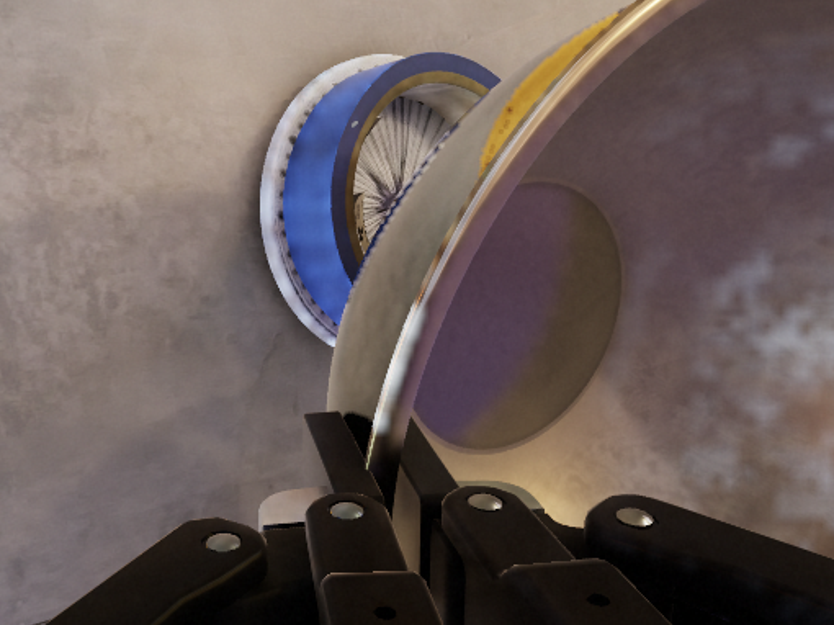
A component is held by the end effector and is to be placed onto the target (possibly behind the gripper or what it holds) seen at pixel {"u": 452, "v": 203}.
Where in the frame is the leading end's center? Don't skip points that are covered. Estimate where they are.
(514, 319)
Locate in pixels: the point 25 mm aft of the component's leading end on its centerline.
(581, 348)
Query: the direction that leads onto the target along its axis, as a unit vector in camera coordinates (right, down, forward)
[-0.49, -0.03, 0.87]
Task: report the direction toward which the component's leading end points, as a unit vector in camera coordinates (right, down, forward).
[-0.40, -0.28, 0.87]
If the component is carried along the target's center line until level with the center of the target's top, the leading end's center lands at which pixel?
(441, 314)
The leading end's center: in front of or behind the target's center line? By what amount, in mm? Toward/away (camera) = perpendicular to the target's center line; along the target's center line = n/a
4.5 mm in front
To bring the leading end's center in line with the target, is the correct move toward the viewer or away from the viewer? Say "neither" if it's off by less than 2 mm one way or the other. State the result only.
away
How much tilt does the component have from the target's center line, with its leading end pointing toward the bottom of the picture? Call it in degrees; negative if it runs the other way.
-14
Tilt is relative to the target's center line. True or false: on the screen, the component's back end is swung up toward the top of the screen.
False
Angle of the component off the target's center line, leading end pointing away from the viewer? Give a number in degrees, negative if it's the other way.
5
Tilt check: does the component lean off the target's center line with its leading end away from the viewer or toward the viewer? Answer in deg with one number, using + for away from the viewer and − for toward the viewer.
5
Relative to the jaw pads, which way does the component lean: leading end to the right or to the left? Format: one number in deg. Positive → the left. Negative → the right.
21
